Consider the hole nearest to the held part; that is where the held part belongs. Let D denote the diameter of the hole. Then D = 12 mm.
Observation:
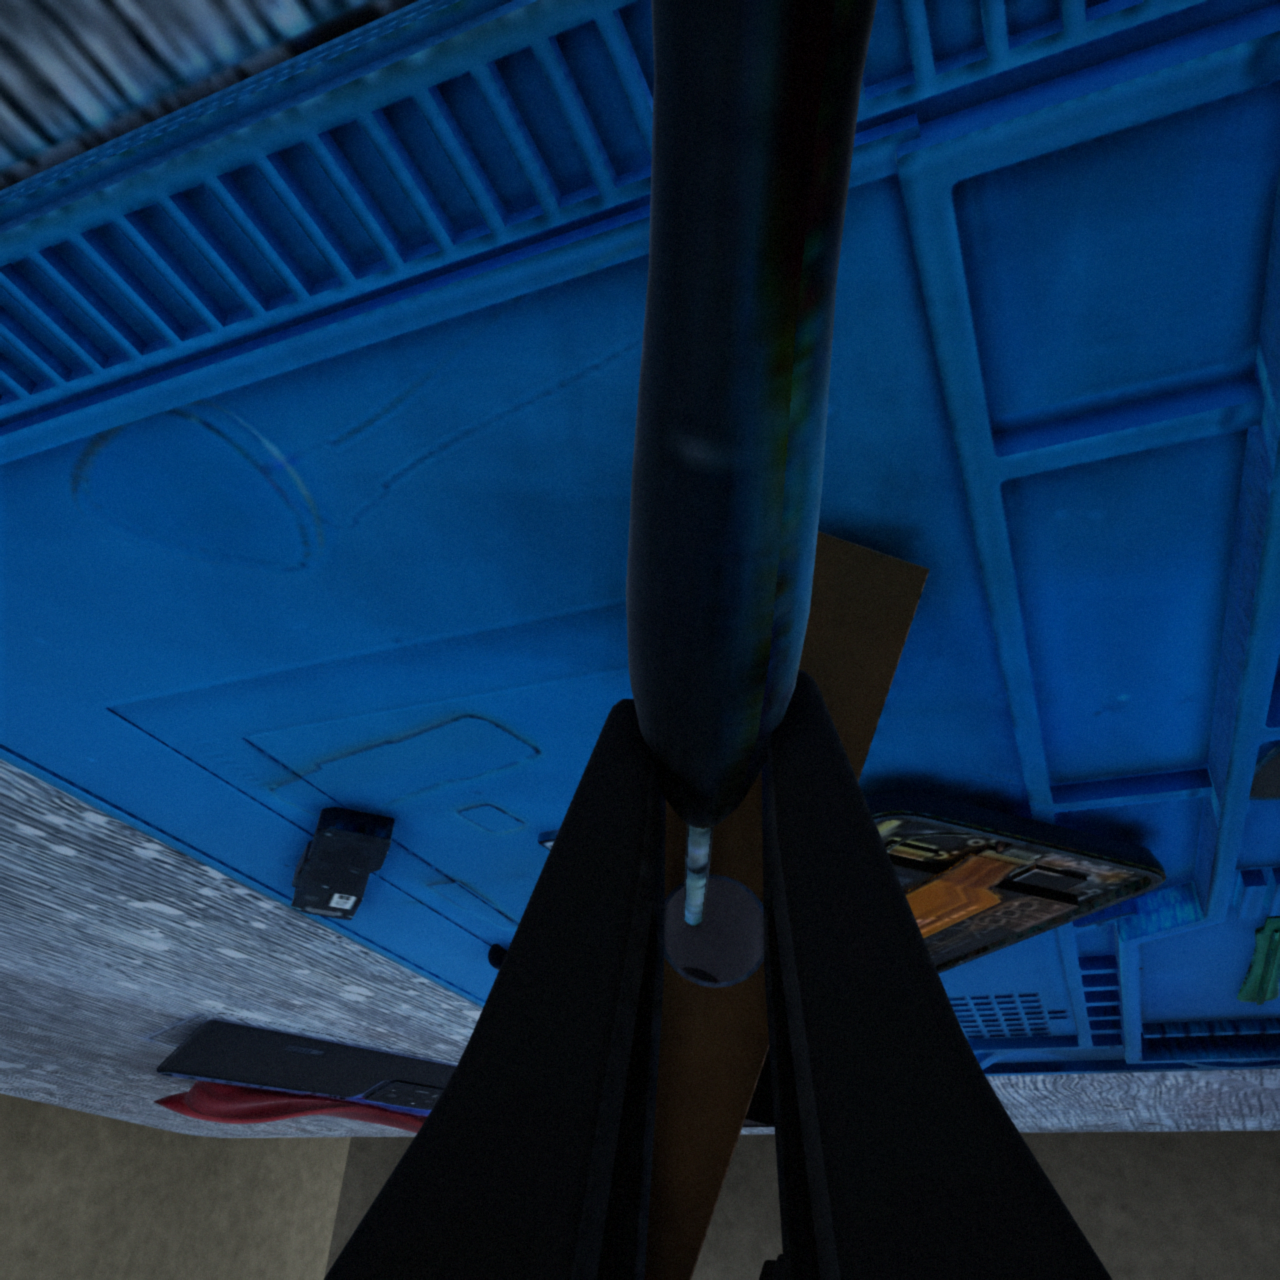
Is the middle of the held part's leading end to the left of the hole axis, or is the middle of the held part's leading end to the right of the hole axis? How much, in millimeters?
2 mm left
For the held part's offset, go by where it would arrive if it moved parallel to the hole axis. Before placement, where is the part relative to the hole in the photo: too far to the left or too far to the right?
It's too far to the left.
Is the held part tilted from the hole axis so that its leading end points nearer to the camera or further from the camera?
further
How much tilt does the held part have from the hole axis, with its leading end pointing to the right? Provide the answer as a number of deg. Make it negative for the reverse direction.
3
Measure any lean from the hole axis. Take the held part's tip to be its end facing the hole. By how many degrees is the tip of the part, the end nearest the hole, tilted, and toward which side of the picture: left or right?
3° to the right
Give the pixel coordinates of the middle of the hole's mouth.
[713, 929]
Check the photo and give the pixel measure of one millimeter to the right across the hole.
8.8
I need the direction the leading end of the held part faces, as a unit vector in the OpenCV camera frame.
[0.02, 0.54, 0.84]
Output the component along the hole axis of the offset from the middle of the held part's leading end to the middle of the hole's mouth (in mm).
1
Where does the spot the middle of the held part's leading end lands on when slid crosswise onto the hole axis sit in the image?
[714, 926]
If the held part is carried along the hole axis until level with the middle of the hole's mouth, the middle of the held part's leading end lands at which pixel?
[692, 925]
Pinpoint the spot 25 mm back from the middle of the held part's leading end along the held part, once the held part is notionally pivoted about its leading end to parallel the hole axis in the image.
[714, 836]
